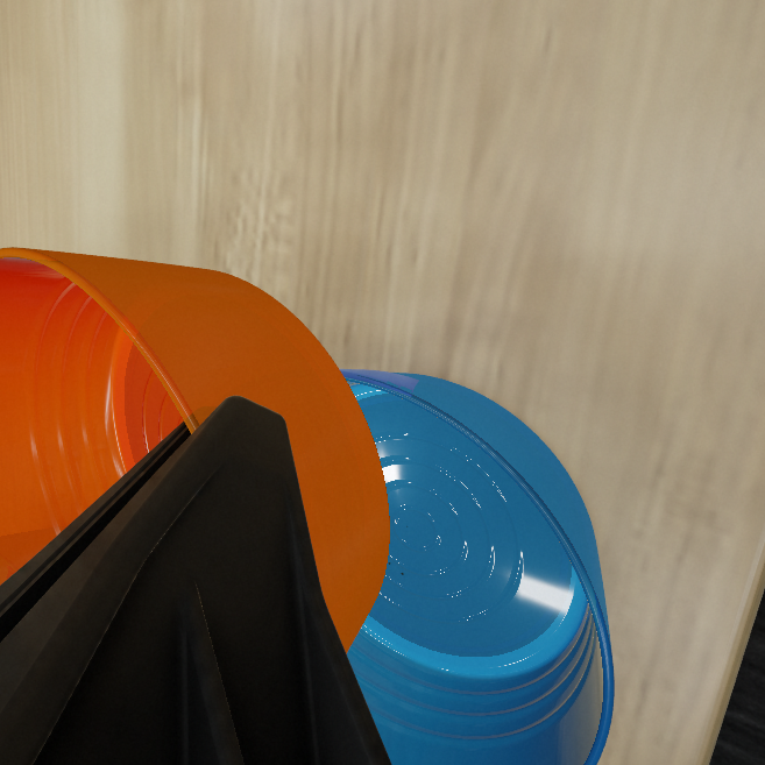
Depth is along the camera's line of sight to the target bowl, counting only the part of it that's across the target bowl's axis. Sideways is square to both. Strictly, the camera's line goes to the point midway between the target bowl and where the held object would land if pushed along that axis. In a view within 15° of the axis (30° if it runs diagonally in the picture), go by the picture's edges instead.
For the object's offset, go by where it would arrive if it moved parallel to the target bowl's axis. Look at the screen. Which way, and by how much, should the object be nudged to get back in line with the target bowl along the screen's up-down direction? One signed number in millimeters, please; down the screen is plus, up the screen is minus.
+43 mm
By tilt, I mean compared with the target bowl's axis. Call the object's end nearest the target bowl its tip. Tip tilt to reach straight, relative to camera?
8° away from the camera.
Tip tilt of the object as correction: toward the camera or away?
As correction, the tip should be tilted 8° away from the camera.
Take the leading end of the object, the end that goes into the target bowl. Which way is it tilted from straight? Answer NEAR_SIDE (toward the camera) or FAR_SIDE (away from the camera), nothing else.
NEAR_SIDE
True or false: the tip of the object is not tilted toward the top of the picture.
True
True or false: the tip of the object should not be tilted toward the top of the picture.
False
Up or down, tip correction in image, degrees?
Up 4°
